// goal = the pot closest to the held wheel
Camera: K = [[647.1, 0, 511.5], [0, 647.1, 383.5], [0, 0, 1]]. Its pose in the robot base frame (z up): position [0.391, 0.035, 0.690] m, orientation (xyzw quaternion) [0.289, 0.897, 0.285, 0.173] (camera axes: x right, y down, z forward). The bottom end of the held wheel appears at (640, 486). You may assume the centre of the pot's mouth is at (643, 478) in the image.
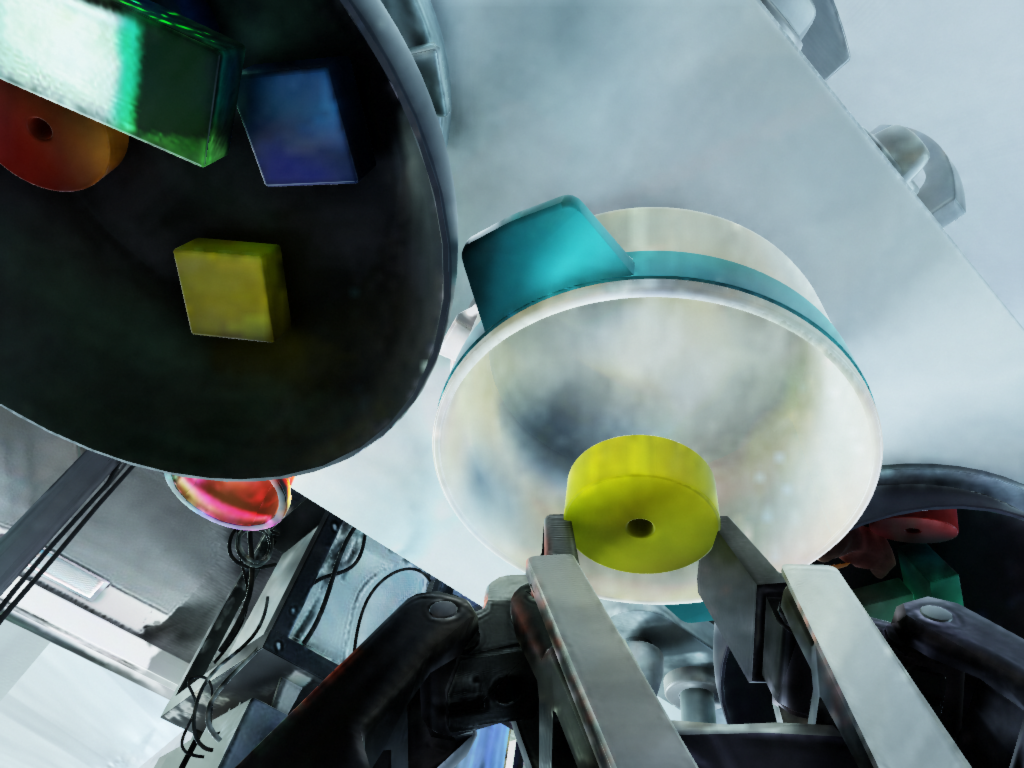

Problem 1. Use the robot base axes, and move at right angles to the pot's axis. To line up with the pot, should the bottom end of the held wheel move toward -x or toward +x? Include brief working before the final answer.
Move to the right ≈ 0.9 mm, along [-0.86, 0.51, 0.00]
Move further from the camera ≈ 13.2 mm, along [0.51, 0.86, 0.00]
x: 0.9 × -0.86 + 13.2 × 0.51 = 6.0 mm
Final answer: +x

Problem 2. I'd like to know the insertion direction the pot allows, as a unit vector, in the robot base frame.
[0.00, 0.00, -1.00]

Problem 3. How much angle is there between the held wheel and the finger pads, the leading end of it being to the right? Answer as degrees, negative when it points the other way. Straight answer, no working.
7

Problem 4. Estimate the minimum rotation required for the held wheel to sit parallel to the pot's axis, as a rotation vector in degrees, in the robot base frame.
[0, -1, 0]

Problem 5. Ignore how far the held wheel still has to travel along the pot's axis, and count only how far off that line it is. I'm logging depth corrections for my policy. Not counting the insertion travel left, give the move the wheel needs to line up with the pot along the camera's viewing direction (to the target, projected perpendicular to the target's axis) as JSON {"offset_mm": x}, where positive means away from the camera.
{"offset_mm": 13.2}

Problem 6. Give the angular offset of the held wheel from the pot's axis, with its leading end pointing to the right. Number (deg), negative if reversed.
0

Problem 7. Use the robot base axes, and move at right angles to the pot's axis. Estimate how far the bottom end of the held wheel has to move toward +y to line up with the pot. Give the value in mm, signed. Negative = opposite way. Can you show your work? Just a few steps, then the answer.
Move to the right ≈ 0.9 mm, along [-0.86, 0.51, 0.00]
Move further from the camera ≈ 13.2 mm, along [0.51, 0.86, 0.00]
y: 0.9 × 0.51 + 13.2 × 0.86 = 11.8 mm
Final answer: 11.8

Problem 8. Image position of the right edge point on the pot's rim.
(869, 481)

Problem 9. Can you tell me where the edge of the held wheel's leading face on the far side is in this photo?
(640, 533)

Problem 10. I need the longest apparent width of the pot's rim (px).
432

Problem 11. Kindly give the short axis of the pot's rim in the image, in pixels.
302

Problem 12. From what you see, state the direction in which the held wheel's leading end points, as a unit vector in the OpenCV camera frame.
[0.15, -0.62, 0.77]

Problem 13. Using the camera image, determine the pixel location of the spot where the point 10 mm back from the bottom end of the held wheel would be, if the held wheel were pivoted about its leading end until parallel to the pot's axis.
(640, 517)

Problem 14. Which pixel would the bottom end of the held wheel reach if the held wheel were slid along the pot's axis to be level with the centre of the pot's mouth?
(639, 444)

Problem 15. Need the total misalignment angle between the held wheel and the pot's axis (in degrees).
1
